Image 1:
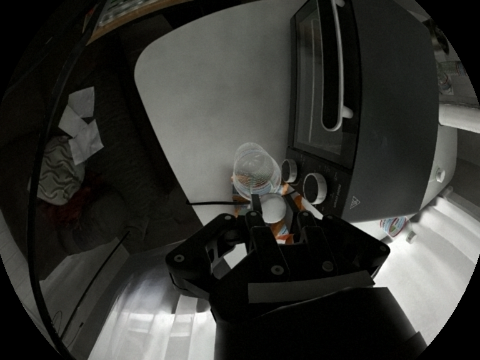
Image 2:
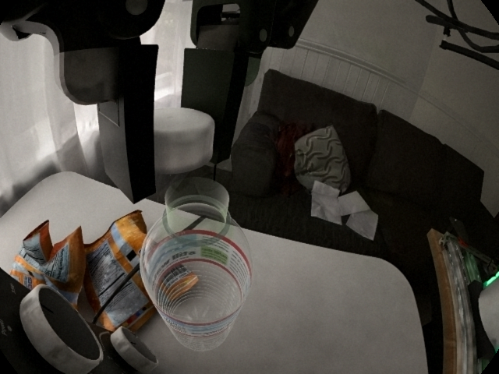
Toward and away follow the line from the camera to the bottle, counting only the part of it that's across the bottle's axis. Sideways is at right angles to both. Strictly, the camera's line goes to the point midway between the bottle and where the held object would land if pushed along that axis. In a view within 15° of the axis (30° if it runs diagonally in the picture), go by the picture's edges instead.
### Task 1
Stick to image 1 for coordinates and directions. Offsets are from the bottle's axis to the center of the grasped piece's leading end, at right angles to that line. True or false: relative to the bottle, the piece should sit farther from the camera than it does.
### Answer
False

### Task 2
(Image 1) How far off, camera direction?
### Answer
8.6 mm too far from the camera.

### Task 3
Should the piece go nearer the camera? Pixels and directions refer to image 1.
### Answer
Yes

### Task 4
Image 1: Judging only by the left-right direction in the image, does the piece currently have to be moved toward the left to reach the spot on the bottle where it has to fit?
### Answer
Yes
